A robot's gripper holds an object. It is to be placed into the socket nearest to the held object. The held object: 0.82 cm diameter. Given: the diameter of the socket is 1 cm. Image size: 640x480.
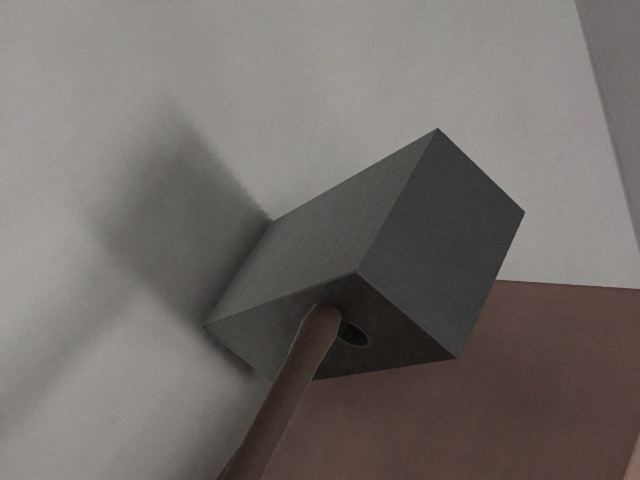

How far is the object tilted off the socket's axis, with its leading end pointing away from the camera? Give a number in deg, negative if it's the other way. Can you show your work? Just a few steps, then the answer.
If it were straight, the object would be seen about 65° from end-on
It's seen about 56° from end-on
Its tail end leans 65 - 56 = 9° toward the camera, so its leading end points away from the camera
So: +9
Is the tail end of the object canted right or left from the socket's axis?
Right
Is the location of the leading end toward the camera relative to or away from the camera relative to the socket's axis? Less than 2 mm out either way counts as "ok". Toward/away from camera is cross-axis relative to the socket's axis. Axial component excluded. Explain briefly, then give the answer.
Leading end at (327, 312), socket at (348, 333)
Gap along the axis ≈ 1.5 mm
Pushed straight in, it lands at (330, 307)
Its miss has a component of 13.0 px toward the camera
Scale that way ≈ 1.82 px/mm
Offset = 13.0 / 1.82 = 7.1 mm
So: Toward
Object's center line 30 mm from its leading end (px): (269, 424)
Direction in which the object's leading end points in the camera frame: [0.39, -0.68, 0.63]
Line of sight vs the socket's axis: 66 degrees
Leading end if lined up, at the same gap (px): (345, 338)
